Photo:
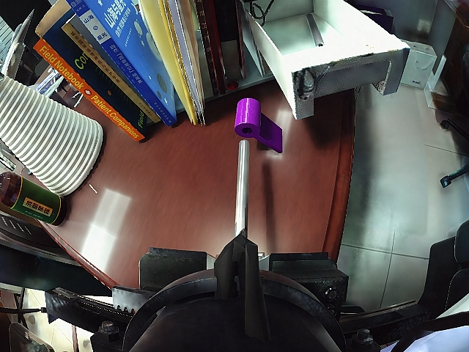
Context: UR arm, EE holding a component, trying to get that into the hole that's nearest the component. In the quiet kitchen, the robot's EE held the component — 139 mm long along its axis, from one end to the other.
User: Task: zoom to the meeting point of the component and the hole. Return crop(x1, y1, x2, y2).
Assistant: crop(190, 100, 290, 200)
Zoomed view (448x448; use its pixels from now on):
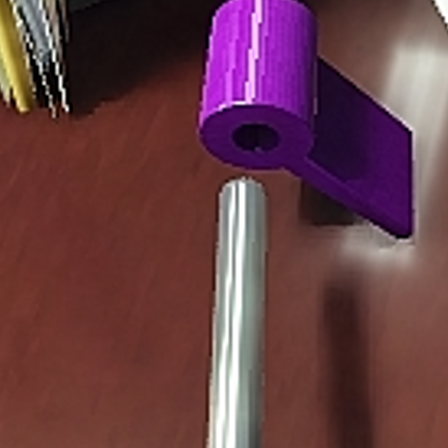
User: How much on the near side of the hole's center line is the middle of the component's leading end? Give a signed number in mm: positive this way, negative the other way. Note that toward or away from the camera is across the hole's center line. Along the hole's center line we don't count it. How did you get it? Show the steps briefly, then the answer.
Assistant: Leading end at [243, 187], hole at [256, 138]
Gap along the axis ≈ 13.5 mm
Pushed straight in, it lands at [248, 137]
Its miss has a component of 0.1 px to the far side
Scale that way ≈ 2.57 px/mm
Offset = 0.1 / 2.57 = 0.0 mm
So: 0.0
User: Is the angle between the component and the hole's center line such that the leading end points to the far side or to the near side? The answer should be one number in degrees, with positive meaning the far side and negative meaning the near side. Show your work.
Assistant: Leading end at [243, 187]
50 mm back along its center line: [236, 386]
If it were straight, that would be at [222, 400]
The difference has a component of 12.5 px to the near side
At about 1.86 px/mm, that's 12.5 / 1.86 = 6.7 mm
Its tail end leans asin(6.7 / 50) = 8° that way, so its leading end points to the far side
So: 8
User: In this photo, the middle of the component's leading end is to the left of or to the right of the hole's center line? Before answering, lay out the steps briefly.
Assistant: Leading end at [243, 187], hole at [256, 138]
Gap along the axis ≈ 13.5 mm
Pushed straight in, it lands at [248, 137]
Its miss has a component of 8.3 px left
Scale that way ≈ 4.43 px/mm
Offset = 8.3 / 4.43 = 1.9 mm
So: left
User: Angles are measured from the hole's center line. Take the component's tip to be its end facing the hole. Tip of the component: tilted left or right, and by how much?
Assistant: Left by 3°
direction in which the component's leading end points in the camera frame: [0.05, -0.85, 0.53]
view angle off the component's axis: 49°
